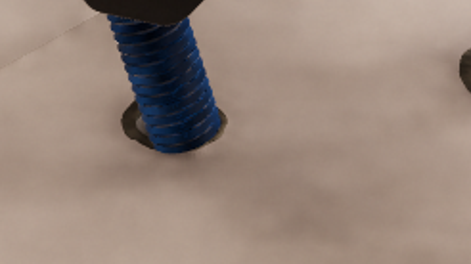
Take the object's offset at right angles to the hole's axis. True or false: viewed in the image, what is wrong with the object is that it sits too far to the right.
True

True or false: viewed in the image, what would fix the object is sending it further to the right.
False

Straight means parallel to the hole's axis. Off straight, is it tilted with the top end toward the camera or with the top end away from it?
Top away

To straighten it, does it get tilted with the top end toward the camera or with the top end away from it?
Top toward

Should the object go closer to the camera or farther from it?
Farther

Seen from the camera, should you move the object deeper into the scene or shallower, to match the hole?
Deeper

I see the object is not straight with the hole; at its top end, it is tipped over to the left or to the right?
It is tipped to the left.

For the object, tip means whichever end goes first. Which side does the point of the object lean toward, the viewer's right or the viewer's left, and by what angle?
The viewer's right, 18°
